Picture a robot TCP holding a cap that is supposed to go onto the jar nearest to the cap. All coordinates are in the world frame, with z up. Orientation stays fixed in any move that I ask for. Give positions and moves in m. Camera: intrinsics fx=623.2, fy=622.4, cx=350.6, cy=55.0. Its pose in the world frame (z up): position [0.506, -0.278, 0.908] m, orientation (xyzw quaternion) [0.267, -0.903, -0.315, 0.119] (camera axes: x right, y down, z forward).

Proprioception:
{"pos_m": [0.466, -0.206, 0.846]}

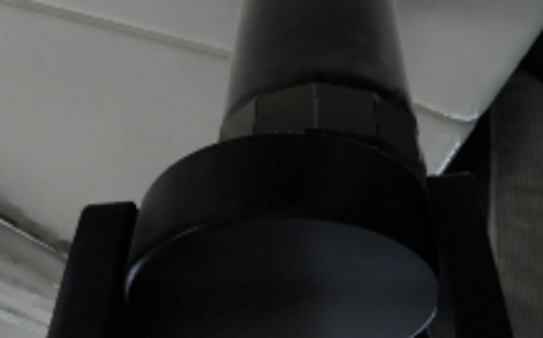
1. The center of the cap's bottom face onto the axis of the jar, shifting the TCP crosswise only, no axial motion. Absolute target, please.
[0.458, -0.202, 0.846]

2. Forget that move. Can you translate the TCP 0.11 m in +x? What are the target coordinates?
[0.576, -0.206, 0.846]
